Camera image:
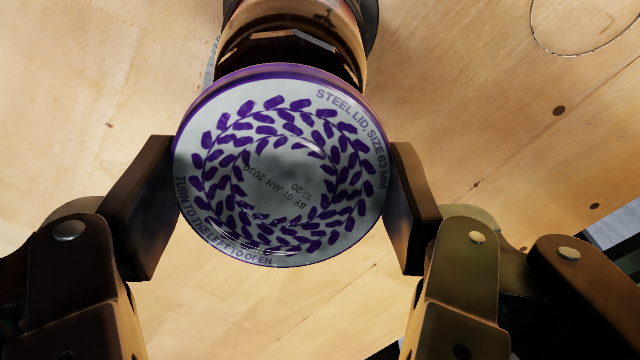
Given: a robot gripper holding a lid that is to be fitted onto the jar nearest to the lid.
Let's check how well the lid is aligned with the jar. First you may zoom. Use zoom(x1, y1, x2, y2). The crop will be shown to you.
zoom(90, 0, 430, 340)
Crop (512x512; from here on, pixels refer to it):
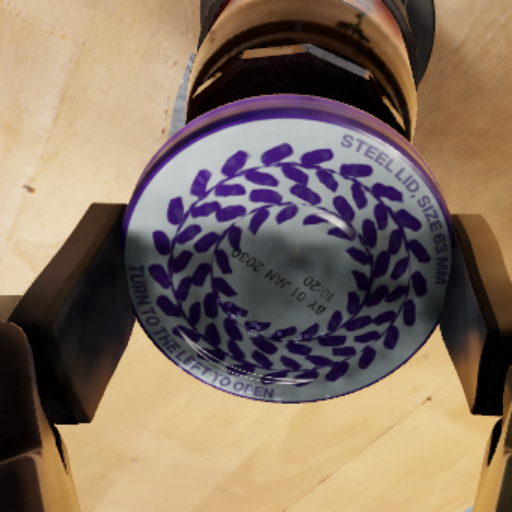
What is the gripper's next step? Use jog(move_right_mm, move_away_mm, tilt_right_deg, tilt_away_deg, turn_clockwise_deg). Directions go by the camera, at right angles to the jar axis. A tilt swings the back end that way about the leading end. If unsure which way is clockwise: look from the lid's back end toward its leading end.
jog(-2.6, -0.5, -2, 9, 0)
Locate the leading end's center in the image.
(293, 258)
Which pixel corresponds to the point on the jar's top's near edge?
(310, 52)
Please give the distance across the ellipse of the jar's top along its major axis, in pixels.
231 px
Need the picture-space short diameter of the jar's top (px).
204 px
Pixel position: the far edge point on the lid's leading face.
(275, 380)
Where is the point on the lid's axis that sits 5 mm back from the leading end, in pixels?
(292, 270)
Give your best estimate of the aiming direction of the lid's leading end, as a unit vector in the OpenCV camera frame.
[-0.07, -0.50, 0.86]
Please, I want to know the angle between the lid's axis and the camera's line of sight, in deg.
29°
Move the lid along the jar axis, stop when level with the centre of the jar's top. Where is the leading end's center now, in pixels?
(304, 173)
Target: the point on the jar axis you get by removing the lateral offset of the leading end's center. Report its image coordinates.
(280, 254)
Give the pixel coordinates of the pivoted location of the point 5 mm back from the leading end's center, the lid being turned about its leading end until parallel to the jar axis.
(291, 273)
